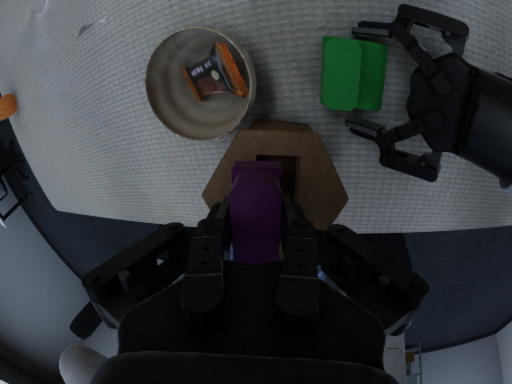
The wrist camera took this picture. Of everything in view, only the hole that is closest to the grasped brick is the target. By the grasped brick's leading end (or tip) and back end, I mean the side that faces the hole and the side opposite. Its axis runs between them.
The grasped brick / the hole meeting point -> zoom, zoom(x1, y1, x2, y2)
zoom(190, 120, 340, 270)
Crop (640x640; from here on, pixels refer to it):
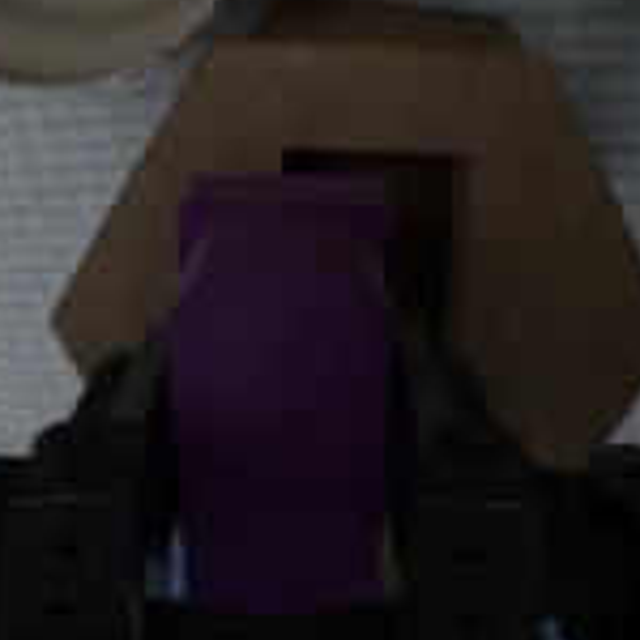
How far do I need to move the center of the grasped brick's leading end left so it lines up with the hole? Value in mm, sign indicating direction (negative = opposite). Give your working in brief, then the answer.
Leading end at (287,352), hole at (370,331)
Gap along the axis ≈ 17.3 mm
Pushed straight in, it lands at (289,330)
Its miss has a component of 80.3 px left
Scale that way ≈ 5.34 px/mm
Offset = 80.3 / 5.34 = 15.0 mm
=> -15.0
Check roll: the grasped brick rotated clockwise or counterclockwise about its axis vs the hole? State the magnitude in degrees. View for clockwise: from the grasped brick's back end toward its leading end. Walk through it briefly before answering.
Across its leading end, its midline runs from (196,351) to (378,353)
Matched to the hole, that would run from (196,349) to (378,354)
So it's rolled about 1° counterclockwise
=> Counterclockwise, 1 degree
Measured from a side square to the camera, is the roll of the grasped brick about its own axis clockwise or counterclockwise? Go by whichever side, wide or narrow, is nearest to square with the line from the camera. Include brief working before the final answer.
Across its leading end, its midline runs from (196,351) to (378,353)
Square to the camera, that would run from (196,347) to (378,357)
So it's rolled about 3° counterclockwise
=> Counterclockwise
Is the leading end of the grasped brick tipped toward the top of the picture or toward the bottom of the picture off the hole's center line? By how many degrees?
Up, 12 degrees
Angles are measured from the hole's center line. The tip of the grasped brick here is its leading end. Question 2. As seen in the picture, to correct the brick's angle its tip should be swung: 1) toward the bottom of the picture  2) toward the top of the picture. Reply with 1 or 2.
1
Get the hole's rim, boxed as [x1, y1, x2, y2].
[271, 147, 472, 500]
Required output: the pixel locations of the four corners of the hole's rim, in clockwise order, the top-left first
(279,147), (472,154), (451,500), (271,496)
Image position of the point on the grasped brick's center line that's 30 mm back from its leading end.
(282,444)
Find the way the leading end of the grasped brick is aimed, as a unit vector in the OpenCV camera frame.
[0.03, -0.39, 0.92]
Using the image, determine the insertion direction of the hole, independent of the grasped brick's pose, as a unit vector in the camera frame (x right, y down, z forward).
[0.03, -0.19, 0.98]
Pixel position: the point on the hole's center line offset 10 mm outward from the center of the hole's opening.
(373,343)
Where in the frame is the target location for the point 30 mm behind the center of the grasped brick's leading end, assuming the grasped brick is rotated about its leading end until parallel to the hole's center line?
(282,402)
